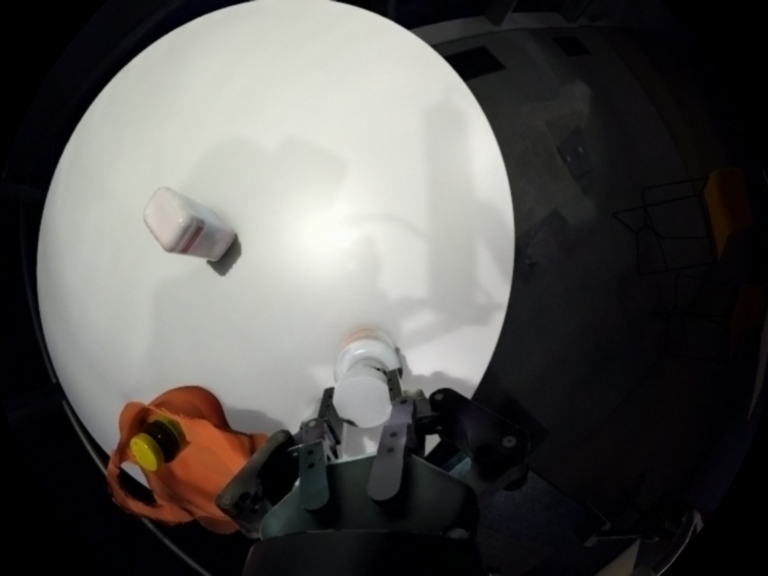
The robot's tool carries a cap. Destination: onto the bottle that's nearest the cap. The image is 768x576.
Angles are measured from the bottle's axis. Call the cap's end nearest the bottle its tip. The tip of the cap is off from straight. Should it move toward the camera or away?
away
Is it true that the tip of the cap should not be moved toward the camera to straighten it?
Yes
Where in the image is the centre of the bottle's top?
(368, 384)
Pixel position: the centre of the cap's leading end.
(364, 390)
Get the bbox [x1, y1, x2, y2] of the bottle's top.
[346, 363, 390, 403]
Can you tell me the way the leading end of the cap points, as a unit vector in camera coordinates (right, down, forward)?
[-0.06, -0.18, 0.98]
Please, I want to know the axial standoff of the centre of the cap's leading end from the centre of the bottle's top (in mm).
13.8 mm
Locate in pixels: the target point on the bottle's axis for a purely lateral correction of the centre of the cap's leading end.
(368, 391)
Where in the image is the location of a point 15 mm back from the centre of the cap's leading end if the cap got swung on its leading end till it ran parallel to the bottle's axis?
(363, 399)
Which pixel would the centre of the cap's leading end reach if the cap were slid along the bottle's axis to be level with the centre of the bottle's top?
(364, 383)
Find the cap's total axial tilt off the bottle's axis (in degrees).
9°
